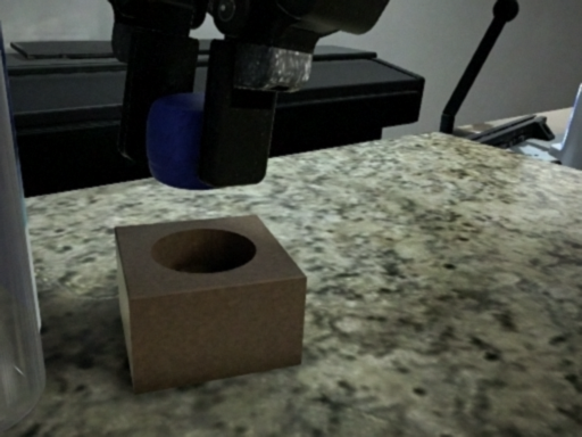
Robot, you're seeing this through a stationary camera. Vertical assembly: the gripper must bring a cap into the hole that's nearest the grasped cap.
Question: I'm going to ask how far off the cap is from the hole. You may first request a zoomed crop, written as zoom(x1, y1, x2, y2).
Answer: zoom(20, 40, 340, 360)
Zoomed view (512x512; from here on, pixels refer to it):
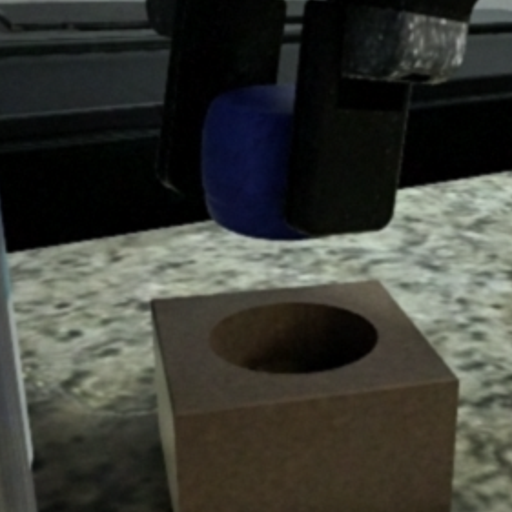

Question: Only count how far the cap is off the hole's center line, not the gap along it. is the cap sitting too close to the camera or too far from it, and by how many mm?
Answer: too far from the camera, 7.4 mm

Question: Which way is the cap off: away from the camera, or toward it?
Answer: away

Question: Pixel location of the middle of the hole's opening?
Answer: (294, 335)

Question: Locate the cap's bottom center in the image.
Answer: (289, 216)

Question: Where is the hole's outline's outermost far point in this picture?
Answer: (294, 302)

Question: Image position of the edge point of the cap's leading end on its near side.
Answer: (289, 243)

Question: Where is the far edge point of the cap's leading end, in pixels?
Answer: (289, 193)

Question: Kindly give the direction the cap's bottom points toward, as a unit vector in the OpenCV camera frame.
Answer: [-0.04, 0.92, 0.39]

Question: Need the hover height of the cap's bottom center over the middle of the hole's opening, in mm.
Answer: 21.6 mm

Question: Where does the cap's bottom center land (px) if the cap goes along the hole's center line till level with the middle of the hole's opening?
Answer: (290, 319)

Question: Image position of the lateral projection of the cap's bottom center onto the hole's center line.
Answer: (293, 228)

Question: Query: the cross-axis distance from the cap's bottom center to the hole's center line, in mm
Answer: 7.4 mm

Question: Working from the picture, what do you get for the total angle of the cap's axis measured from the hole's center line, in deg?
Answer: 1°
